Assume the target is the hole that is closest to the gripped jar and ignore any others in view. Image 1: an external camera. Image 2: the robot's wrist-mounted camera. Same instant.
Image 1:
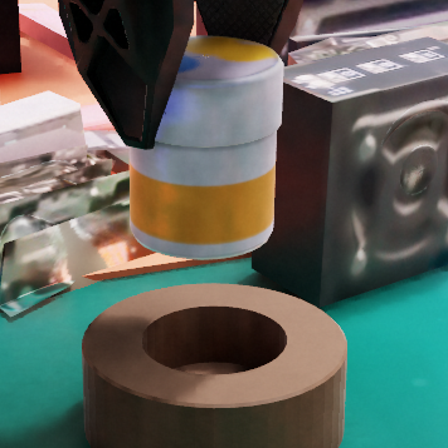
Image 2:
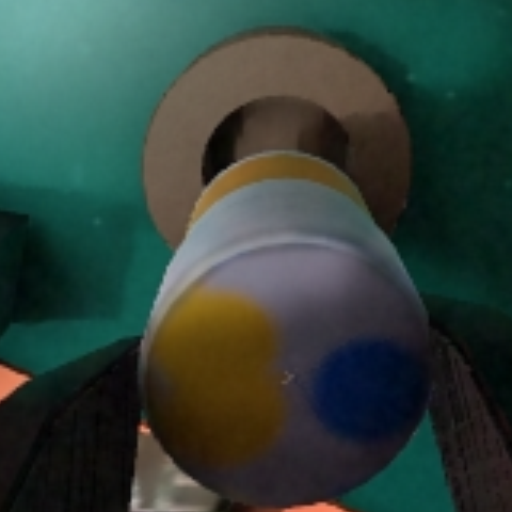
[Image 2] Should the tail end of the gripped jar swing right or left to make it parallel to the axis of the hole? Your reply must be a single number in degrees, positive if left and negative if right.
0
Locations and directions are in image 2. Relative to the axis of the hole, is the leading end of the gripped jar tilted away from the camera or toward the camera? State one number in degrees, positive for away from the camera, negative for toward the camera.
1
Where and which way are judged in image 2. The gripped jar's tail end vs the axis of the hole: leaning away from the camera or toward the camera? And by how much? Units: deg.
Toward, 1°
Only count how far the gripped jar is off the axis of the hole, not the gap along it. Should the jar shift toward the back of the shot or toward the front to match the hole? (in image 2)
Toward the front
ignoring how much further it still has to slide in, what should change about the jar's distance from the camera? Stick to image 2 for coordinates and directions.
make it closer
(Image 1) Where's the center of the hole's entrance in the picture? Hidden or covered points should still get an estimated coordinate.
[214, 338]
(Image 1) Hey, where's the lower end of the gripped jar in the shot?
[201, 230]
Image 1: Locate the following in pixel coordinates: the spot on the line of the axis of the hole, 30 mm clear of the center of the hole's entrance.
[214, 213]
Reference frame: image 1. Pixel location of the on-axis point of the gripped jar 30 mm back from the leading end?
[204, 99]
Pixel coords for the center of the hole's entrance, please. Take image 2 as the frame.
[279, 168]
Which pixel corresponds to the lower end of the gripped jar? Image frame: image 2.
[280, 234]
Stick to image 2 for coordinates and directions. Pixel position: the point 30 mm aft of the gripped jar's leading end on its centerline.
[281, 332]
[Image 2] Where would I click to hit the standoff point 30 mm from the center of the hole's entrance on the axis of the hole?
[280, 226]
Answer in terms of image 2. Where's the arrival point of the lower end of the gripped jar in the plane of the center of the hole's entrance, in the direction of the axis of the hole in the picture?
[279, 185]
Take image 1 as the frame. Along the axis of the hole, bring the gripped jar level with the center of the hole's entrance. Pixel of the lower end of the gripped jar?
[201, 333]
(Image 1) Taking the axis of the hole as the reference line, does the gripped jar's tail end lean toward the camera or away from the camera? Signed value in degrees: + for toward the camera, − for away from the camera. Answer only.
1
